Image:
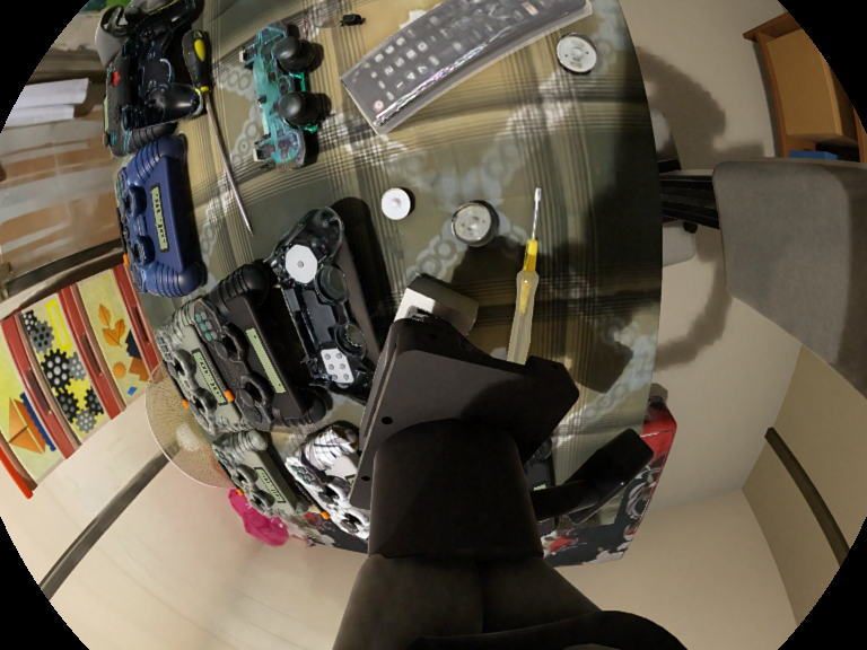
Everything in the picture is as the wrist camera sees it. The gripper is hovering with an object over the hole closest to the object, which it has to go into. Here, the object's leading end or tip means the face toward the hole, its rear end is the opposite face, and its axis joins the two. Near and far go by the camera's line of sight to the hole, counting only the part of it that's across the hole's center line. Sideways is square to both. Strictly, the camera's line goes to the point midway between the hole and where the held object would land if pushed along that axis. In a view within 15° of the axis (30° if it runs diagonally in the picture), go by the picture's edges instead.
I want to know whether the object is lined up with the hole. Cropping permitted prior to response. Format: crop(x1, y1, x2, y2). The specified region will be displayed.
crop(380, 250, 500, 370)
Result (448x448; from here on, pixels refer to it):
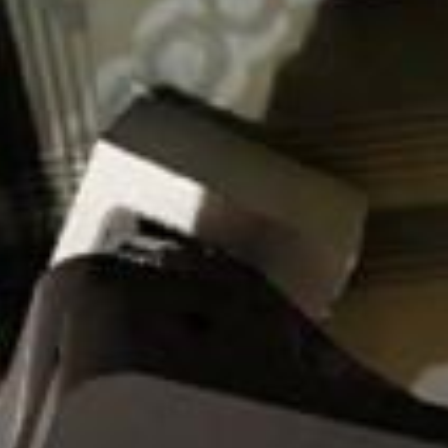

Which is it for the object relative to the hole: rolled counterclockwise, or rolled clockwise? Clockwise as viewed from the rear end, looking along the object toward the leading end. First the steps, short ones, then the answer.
Across its leading end, its midline runs from (115, 259) to (223, 281)
Matched to the hole, that would run from (119, 247) to (219, 293)
So it's rolled about 14° counterclockwise
=> counterclockwise

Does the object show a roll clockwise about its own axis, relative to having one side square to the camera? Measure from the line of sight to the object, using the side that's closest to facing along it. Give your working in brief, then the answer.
Across its leading end, its midline runs from (115, 259) to (223, 281)
Square to the camera, that would run from (120, 243) to (217, 297)
So it's rolled about 19° counterclockwise
=> no
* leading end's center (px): (169, 270)
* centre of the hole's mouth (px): (159, 265)
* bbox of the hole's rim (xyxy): [88, 203, 234, 326]
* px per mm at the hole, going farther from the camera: 5.2
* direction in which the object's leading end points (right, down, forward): [0.20, -0.40, 0.89]
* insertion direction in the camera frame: [0.19, -0.40, 0.90]
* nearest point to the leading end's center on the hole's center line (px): (159, 266)
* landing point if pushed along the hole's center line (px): (169, 269)
